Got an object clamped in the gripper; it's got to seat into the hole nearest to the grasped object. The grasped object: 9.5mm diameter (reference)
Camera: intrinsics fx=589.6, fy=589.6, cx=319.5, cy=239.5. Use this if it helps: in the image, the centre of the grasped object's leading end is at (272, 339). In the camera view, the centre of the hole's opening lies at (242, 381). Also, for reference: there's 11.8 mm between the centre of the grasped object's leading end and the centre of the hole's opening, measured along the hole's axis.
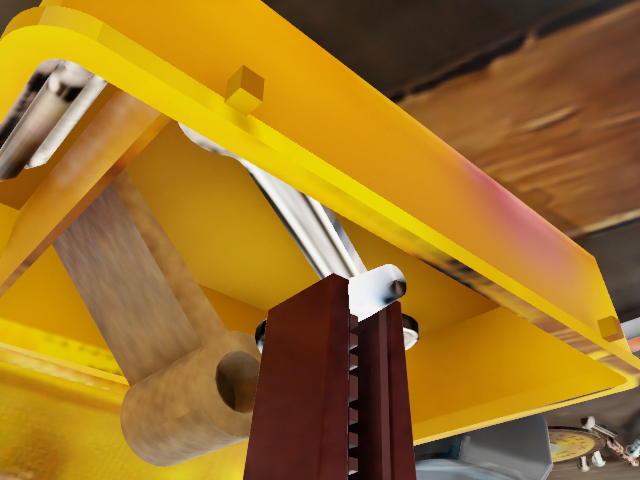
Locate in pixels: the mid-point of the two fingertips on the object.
(332, 310)
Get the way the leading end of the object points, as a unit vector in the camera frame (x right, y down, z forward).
[-0.63, 0.39, 0.67]
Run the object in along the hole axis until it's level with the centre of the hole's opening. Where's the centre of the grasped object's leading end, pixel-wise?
(242, 355)
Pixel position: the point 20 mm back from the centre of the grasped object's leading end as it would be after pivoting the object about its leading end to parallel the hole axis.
(332, 309)
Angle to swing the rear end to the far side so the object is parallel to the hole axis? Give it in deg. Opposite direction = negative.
3.8
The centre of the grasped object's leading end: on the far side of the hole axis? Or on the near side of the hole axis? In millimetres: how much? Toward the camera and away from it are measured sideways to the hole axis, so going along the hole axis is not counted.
far side, 3.3 mm
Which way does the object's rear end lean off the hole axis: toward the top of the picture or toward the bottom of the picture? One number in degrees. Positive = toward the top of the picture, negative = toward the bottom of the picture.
-0.8
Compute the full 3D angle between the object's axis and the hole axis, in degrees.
3.9°
